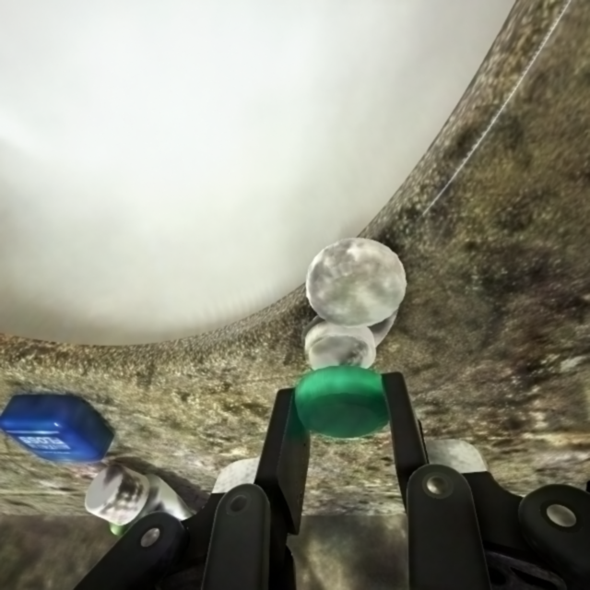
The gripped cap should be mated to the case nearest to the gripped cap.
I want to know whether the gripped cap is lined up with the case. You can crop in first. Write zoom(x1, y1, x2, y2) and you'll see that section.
zoom(280, 280, 440, 440)
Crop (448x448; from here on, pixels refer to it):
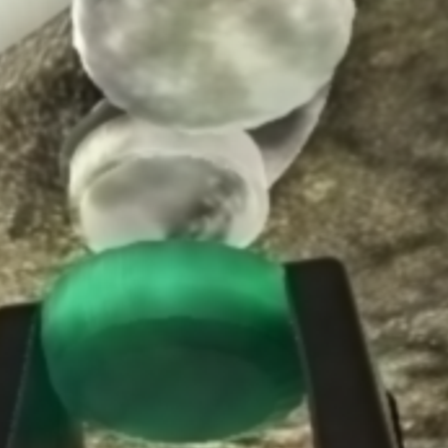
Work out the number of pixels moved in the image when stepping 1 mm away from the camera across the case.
4.6
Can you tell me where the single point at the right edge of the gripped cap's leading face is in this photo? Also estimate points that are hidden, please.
(312, 314)
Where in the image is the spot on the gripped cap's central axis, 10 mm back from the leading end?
(178, 395)
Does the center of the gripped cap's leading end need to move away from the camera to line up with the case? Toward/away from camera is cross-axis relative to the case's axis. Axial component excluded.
Yes
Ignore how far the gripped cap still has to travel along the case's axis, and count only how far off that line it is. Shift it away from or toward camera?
Away
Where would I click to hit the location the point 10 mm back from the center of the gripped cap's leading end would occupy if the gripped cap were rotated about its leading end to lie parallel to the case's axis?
(180, 396)
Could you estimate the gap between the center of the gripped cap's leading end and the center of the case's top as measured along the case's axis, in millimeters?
18.0 mm
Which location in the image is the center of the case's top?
(168, 214)
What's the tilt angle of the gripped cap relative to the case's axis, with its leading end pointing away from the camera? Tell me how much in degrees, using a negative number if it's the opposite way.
+0.2
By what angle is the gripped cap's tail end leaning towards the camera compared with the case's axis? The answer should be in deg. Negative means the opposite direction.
+0.2
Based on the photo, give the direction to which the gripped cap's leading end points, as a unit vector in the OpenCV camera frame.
[0.06, -0.67, 0.74]
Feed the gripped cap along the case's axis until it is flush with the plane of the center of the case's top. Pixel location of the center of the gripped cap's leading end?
(166, 197)
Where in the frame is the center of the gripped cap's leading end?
(174, 317)
